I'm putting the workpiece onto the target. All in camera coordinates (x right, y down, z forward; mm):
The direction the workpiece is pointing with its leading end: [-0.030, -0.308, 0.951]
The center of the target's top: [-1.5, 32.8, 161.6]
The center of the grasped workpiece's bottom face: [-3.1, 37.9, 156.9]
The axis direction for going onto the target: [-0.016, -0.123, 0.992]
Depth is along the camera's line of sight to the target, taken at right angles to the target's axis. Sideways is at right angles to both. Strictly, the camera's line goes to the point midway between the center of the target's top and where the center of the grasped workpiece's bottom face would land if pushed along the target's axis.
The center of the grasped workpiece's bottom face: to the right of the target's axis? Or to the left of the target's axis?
Left
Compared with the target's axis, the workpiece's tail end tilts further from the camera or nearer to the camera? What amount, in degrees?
Further, 10.9 degrees
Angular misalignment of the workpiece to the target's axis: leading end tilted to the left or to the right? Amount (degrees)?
Left, 0.7 degrees
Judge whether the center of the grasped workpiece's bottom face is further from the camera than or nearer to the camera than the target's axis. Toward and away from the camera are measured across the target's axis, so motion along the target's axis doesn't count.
Further
